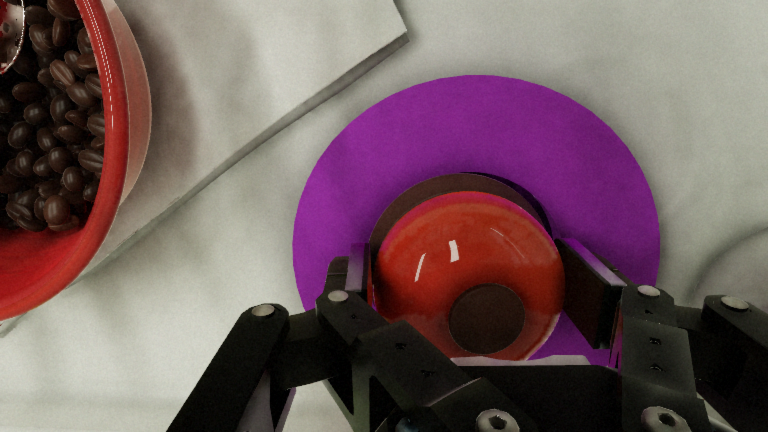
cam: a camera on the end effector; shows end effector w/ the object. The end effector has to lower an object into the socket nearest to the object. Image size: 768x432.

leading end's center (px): (455, 264)
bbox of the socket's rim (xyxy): [378, 172, 563, 346]
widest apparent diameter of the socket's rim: 186 px
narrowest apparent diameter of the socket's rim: 174 px
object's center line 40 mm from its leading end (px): (482, 312)
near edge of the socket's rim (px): (452, 173)
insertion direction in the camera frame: [0.11, -0.24, 0.96]
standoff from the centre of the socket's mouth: 4.1 mm
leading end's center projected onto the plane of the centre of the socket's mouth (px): (455, 260)
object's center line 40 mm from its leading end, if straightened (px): (462, 311)

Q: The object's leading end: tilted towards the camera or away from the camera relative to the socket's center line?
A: towards

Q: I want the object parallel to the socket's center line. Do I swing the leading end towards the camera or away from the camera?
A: away

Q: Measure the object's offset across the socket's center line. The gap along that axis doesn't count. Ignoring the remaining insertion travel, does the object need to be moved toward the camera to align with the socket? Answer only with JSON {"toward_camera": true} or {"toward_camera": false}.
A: {"toward_camera": false}

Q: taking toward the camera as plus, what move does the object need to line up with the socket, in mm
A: -2.1 mm

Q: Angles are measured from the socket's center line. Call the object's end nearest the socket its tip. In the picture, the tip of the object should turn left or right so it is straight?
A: right

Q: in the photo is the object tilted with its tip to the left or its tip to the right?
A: left
